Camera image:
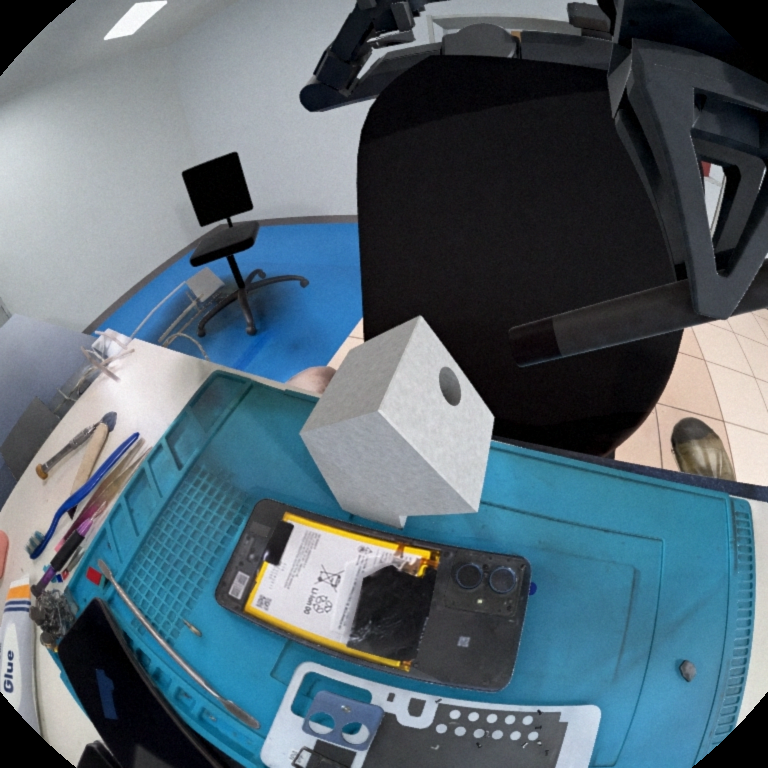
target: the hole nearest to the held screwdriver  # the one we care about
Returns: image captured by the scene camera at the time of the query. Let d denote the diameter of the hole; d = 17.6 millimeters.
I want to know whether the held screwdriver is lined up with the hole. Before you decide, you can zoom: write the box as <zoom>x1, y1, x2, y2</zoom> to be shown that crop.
<zoom>410, 240, 680, 510</zoom>
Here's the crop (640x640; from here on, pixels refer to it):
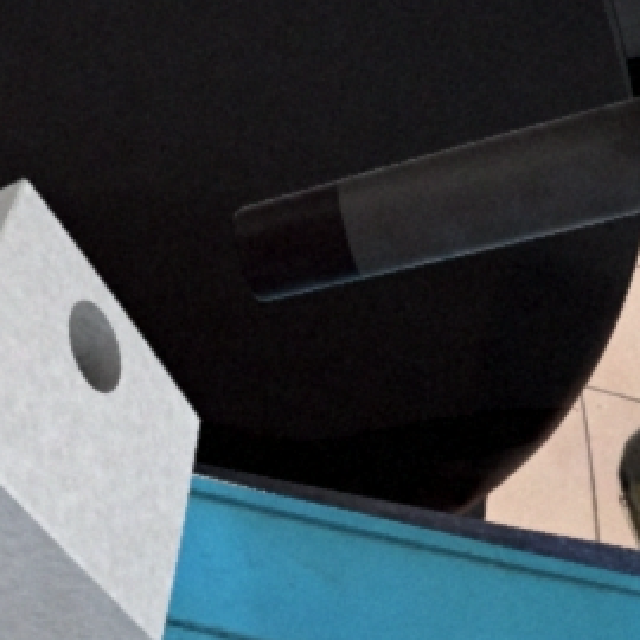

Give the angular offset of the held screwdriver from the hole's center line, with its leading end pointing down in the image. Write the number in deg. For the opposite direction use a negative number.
-4

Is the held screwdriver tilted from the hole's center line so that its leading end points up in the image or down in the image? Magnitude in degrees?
4° up

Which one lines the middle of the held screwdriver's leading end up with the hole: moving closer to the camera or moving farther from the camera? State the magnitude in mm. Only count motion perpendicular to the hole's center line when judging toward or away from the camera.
9 mm closer

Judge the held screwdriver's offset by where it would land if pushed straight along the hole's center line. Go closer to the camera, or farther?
Closer.

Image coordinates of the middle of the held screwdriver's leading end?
x=248, y=255

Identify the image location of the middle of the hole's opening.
x=96, y=346

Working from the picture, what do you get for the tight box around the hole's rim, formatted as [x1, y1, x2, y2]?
[68, 300, 121, 393]

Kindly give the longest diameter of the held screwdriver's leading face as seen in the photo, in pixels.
96

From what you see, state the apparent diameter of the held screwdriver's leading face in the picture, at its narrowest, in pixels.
25

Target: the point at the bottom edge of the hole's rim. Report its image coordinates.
x=110, y=392

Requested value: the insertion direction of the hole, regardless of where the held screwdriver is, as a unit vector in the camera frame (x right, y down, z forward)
[-0.73, 0.26, 0.63]

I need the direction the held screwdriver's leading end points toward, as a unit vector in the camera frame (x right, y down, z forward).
[-0.76, 0.19, 0.62]

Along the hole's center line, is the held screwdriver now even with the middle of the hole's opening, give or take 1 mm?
No

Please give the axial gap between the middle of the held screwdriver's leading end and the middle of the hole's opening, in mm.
30

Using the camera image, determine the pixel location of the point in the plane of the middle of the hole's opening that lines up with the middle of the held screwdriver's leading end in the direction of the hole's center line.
x=106, y=304

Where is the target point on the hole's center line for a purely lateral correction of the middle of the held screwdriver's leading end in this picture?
x=246, y=298

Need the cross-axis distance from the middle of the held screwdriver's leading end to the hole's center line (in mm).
11
